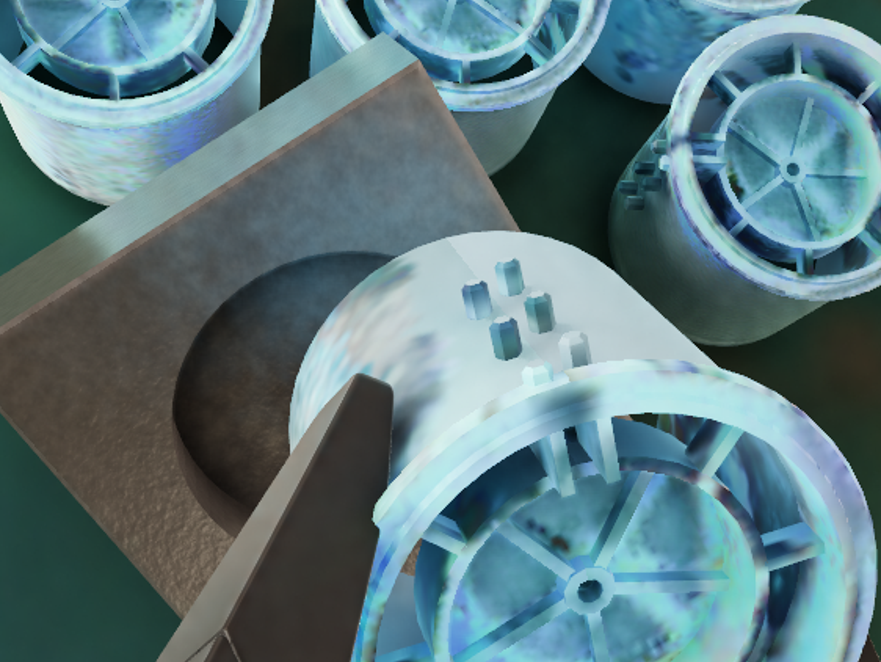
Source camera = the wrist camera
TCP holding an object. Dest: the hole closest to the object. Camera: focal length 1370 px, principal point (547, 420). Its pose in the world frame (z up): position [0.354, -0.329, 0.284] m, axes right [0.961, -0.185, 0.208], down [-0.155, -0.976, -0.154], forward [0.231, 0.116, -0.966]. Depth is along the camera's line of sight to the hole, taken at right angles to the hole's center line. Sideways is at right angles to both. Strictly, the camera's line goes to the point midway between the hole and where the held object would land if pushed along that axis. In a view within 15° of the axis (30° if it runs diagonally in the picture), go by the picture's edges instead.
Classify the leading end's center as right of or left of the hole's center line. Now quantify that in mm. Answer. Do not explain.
17.2 mm right
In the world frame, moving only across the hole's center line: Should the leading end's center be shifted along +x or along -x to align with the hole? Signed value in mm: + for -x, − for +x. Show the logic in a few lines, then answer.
Move right ≈ -17.2 mm, along [0.95, 0.27, 0.17]
Move farther from the camera ≈ 7.7 mm, along [0.32, -0.81, -0.50]
x: -17.2 × 0.95 + 7.7 × 0.32 = -13.9 mm
=> 13.9
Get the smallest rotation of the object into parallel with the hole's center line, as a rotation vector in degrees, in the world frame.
[0, 0, 0]
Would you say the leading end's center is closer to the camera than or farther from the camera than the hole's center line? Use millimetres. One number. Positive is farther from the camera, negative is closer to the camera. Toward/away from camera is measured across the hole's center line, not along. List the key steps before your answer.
Leading end at (485, 419), hole at (348, 417)
Gap along the axis ≈ 37.7 mm
Pushed straight in, it lands at (428, 327)
Its miss has a component of 46.0 px closer to the camera
Scale that way ≈ 5.95 px/mm
Offset = 46.0 / 5.95 = 7.7 mm
=> -7.7
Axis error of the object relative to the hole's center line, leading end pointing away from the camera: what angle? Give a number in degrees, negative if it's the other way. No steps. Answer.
0
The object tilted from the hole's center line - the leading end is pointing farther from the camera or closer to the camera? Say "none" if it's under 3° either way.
none
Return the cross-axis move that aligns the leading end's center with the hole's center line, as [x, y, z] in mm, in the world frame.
[-13.8, -11.0, -6.7]
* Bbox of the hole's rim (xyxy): [172, 252, 514, 568]
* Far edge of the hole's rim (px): (417, 549)
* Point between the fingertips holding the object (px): (576, 485)
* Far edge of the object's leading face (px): (553, 568)
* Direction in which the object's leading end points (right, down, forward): [-0.28, -0.39, 0.88]
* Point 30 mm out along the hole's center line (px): (380, 499)
